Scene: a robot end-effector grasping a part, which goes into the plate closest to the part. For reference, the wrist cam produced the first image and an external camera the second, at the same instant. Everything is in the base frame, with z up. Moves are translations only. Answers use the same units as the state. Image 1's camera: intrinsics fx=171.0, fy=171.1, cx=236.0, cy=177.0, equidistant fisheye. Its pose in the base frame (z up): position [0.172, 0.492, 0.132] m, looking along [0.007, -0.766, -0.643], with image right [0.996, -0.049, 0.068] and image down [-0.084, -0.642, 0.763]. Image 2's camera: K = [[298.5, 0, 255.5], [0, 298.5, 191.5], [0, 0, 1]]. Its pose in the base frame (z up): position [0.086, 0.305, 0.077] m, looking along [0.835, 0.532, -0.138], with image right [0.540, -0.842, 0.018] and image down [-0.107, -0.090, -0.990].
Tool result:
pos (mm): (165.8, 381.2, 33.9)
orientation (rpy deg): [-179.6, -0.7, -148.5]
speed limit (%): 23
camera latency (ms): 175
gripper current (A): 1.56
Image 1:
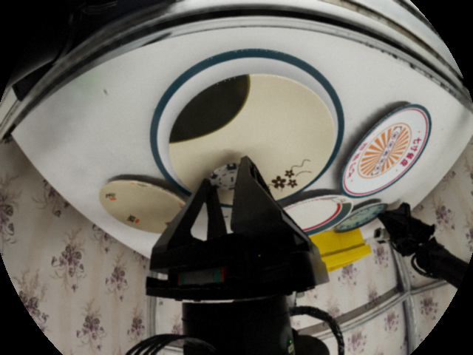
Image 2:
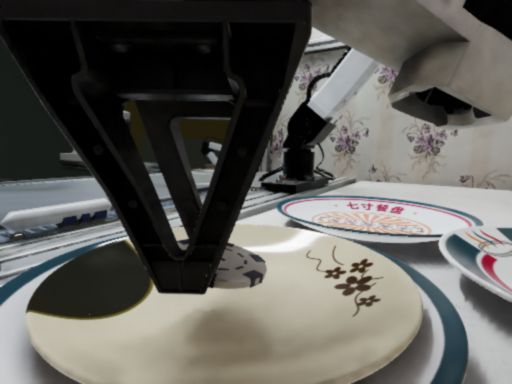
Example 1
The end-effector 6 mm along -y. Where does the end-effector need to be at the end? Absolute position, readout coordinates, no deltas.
(165.8, 375.2, 33.9)
